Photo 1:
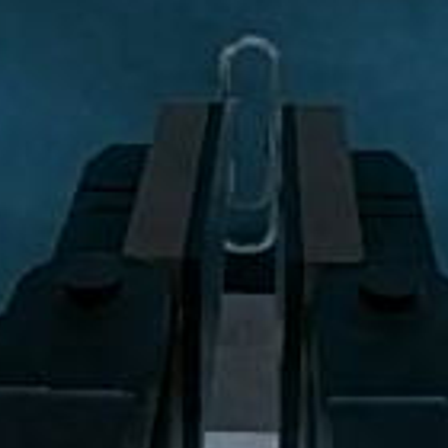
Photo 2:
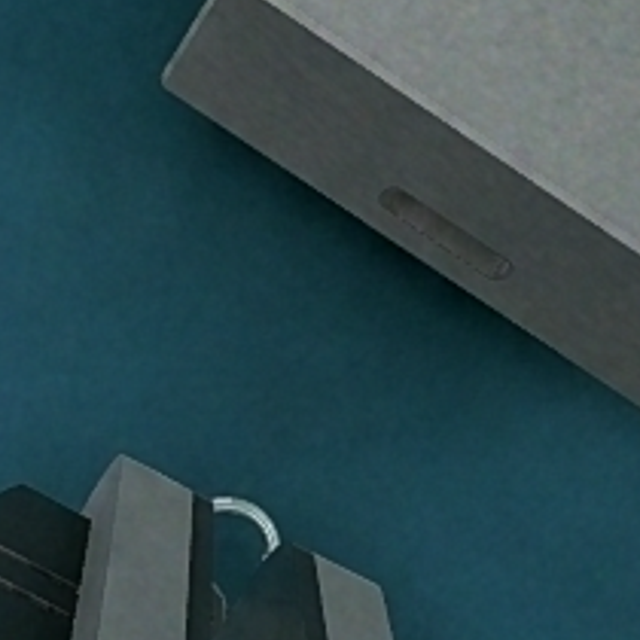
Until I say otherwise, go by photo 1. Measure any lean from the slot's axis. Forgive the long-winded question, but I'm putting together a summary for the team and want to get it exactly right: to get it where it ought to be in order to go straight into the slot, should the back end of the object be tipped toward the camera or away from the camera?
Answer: Toward

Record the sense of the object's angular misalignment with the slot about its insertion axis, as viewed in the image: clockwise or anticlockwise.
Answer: clockwise

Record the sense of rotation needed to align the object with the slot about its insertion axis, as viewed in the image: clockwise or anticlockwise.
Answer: anticlockwise

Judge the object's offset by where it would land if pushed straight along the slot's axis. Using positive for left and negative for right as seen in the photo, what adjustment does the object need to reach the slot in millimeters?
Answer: +2.0 mm

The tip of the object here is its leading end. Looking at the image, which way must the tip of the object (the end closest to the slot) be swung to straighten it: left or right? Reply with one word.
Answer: left

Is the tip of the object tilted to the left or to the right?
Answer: The tip is tilted to the right.

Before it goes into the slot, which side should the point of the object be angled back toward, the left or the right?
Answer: It should be angled back toward the left.
